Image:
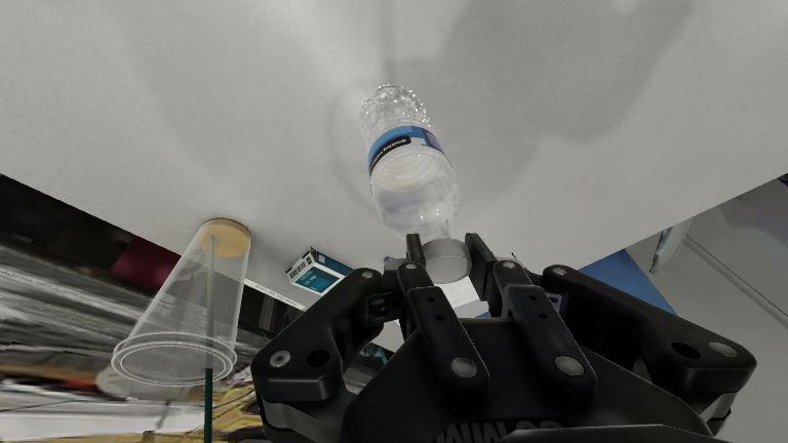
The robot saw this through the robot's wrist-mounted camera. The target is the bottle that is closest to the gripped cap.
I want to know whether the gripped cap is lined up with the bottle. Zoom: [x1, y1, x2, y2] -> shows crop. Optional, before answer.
[380, 190, 490, 300]
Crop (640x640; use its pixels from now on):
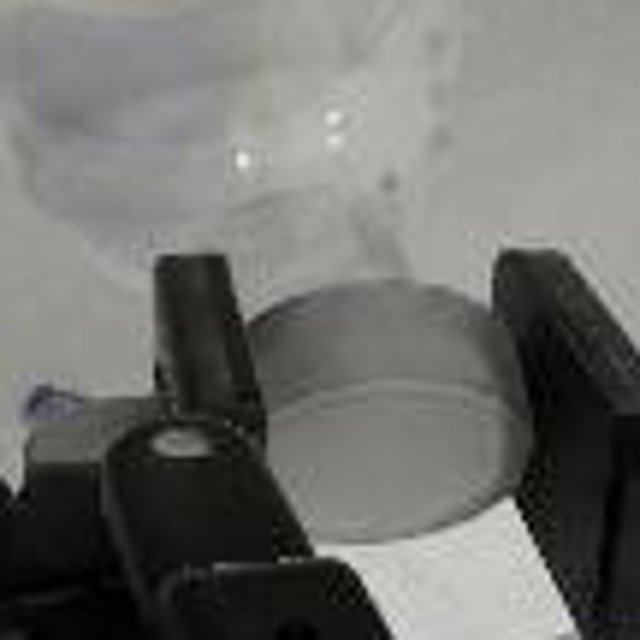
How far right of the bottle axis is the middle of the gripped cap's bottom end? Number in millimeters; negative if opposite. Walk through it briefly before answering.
Leading end at x=361, y=366, bottle at x=308, y=334
Gap along the axis ≈ 7.5 mm
Pushed straight on, it lands at x=342, y=311
Its miss has a component of 39.9 px right
Scale that way ≈ 9.89 px/mm
Offset = 39.9 / 9.89 = 4.0 mm
Final answer: +4.0
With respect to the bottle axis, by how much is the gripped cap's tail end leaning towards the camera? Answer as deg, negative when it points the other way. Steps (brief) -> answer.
If it were straight, the gripped cap would be seen about 52° from end-on
It's seen about 56° from end-on
Its tail end leans 56 - 52 = 4° away from the camera, so its leading end points towards the camera
Final answer: -4
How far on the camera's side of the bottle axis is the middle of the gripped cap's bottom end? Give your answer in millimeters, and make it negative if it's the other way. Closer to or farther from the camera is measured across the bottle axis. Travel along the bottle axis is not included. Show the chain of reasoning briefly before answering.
Leading end at x=361, y=366, bottle at x=308, y=334
Gap along the axis ≈ 7.5 mm
Pushed straight on, it lands at x=342, y=311
Its miss has a component of 11.7 px towards the camera
Scale that way ≈ 6.38 px/mm
Offset = 11.7 / 6.38 = 1.8 mm
Final answer: +1.8
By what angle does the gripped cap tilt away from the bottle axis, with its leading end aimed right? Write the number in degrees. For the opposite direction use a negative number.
+8
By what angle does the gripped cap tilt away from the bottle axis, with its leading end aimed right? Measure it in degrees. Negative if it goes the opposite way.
+8
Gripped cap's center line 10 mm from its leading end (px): x=375, y=454
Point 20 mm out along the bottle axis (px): x=358, y=491
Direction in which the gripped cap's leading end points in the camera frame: [-0.02, -0.76, 0.65]
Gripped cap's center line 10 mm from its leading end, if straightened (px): x=389, y=446
